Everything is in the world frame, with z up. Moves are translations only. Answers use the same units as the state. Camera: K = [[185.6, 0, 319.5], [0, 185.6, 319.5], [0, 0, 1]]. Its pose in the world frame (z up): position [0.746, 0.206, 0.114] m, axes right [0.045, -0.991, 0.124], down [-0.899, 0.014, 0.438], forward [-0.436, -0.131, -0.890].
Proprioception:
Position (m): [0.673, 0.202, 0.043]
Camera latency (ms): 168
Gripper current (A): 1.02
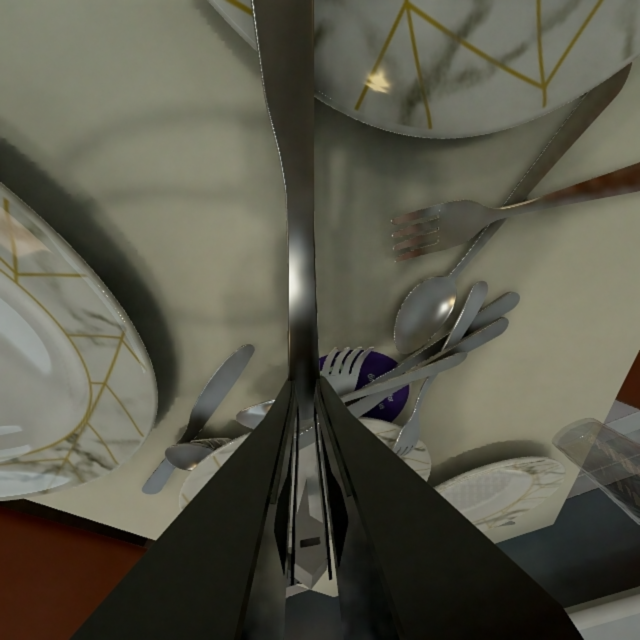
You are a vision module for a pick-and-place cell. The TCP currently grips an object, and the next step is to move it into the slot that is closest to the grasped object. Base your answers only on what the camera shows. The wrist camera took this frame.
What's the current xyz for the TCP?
[0.673, 0.202, 0.043]
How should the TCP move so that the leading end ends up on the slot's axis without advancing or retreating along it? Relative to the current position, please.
[0.000, -0.006, 0.006]
